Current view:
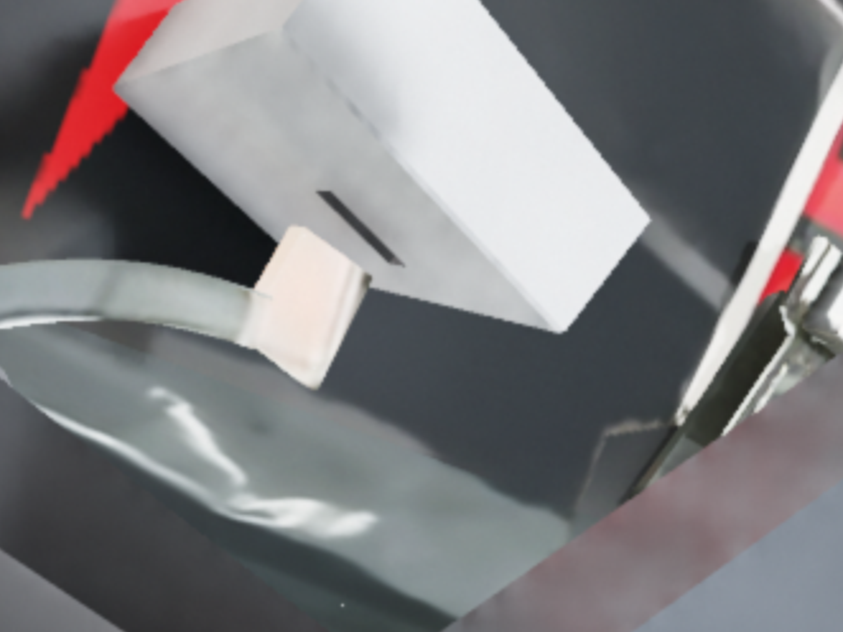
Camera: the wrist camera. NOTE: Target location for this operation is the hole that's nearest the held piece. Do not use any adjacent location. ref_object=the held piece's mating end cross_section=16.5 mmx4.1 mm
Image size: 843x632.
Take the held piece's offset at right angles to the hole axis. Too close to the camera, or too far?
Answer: Too close.
